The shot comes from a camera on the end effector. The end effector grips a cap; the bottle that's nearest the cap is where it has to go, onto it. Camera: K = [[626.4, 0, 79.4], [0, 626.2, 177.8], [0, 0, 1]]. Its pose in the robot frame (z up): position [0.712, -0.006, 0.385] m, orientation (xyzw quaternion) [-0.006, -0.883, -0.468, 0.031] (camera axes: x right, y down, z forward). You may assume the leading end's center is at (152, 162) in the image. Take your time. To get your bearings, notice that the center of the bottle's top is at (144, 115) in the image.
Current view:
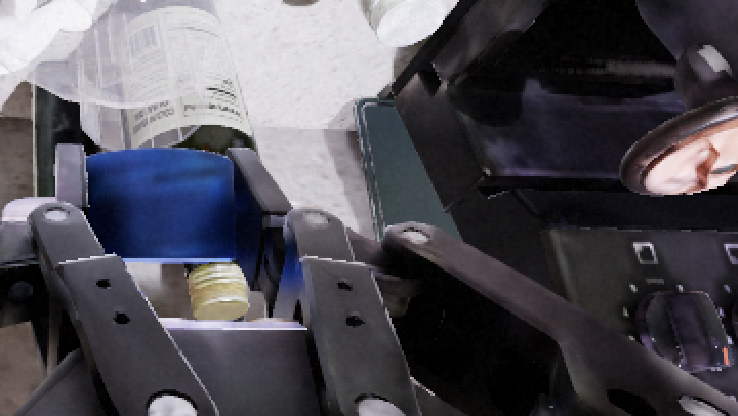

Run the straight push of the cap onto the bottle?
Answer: No. Swing the cap's tail end 8° right and 24° closer to the camera, pivoting on its leading end. Then guide it straight on.
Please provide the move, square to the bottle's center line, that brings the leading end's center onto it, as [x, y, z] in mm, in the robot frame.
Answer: [0.5, -0.5, 0.0]
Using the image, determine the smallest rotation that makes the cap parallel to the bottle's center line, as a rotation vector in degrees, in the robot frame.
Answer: [25, -3, 0]
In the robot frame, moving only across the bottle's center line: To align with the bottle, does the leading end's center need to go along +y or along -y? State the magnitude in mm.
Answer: 0.5 mm -y
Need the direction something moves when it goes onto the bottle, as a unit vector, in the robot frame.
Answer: [0.00, 0.00, -1.00]
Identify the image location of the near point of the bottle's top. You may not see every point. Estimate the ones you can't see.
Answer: (137, 71)
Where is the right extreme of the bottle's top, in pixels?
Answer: (209, 105)
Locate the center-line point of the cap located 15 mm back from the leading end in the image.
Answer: (153, 218)
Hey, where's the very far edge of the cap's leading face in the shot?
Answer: (159, 175)
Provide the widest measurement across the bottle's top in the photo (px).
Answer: 128
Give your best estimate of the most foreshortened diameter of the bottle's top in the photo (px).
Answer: 80
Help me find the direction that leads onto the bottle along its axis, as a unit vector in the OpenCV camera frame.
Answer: [-0.06, -0.83, 0.56]
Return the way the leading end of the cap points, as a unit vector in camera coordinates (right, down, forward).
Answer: [0.01, -0.99, 0.16]
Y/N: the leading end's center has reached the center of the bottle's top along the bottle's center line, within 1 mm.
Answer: No
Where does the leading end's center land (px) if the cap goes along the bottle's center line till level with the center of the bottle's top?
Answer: (145, 116)
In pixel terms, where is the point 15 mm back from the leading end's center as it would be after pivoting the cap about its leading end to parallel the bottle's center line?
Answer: (160, 210)
